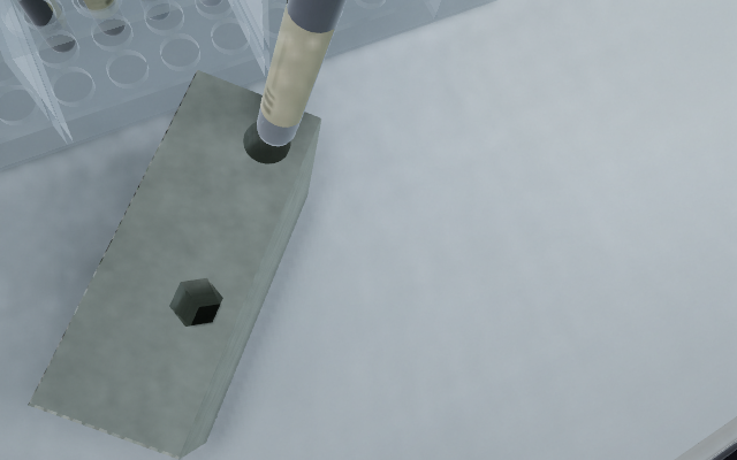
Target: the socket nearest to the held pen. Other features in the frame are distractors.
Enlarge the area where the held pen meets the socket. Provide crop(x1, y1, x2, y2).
crop(170, 20, 330, 180)
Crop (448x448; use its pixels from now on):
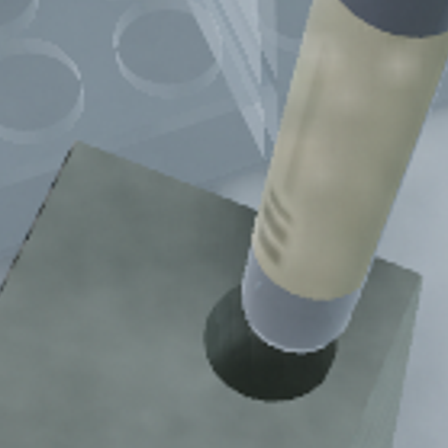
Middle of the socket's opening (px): [272, 339]
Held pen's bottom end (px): [292, 314]
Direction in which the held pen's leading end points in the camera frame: [-0.29, 0.37, 0.88]
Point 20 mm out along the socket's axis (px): [271, 235]
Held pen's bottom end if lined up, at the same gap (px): [272, 329]
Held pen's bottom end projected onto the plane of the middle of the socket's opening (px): [292, 324]

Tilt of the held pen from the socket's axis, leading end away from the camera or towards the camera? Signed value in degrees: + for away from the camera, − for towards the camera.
-7

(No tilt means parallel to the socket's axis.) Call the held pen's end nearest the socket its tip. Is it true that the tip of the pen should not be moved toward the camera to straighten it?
Yes

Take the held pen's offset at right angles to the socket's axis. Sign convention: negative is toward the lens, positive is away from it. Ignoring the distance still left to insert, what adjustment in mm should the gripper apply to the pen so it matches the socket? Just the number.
-1.5

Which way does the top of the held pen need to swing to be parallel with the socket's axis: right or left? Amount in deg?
9° left

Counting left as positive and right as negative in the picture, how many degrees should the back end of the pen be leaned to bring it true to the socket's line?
9°
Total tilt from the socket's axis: 11°
